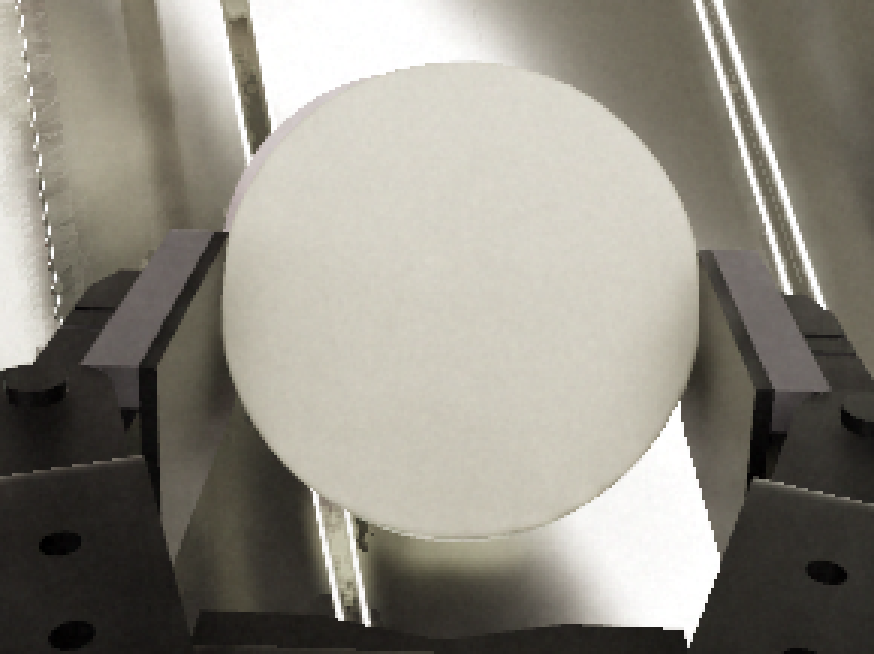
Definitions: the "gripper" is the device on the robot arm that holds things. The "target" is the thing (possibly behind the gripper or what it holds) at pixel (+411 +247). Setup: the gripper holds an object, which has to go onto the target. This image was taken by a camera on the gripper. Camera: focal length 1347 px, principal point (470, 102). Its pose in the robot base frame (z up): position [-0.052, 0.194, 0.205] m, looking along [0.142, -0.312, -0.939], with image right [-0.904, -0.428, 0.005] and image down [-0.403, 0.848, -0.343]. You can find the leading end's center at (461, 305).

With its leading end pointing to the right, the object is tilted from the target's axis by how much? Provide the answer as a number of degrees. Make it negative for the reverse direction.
0

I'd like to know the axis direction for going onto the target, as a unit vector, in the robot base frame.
[0.00, 0.00, -1.00]
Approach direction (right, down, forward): [-0.01, 0.34, 0.94]
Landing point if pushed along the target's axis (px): (461, 307)

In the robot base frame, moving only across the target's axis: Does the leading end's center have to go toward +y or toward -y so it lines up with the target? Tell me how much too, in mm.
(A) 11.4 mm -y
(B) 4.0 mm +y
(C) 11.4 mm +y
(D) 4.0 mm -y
D

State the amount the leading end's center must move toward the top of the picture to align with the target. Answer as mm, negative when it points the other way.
7.3

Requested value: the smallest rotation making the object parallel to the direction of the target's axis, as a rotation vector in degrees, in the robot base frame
[1, 0, 0]
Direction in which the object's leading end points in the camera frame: [0.00, 0.33, 0.94]
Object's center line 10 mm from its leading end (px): (460, 287)

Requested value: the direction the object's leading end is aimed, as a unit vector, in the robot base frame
[0.00, -0.01, -1.00]
